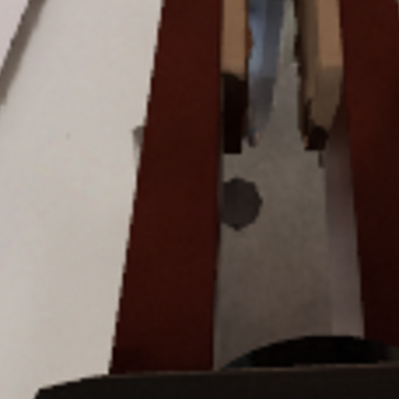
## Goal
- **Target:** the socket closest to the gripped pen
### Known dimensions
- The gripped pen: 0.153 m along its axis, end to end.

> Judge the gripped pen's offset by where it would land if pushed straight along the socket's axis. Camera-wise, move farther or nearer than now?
Nearer

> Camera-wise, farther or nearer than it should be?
Farther

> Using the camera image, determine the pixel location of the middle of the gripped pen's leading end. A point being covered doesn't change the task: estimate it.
[253, 144]

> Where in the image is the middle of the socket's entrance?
[237, 202]

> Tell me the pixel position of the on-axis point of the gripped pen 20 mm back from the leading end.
[256, 81]

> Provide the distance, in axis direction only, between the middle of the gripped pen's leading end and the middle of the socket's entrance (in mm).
14

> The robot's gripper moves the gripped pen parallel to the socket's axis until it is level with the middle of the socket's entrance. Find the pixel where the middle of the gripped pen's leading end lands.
[250, 183]
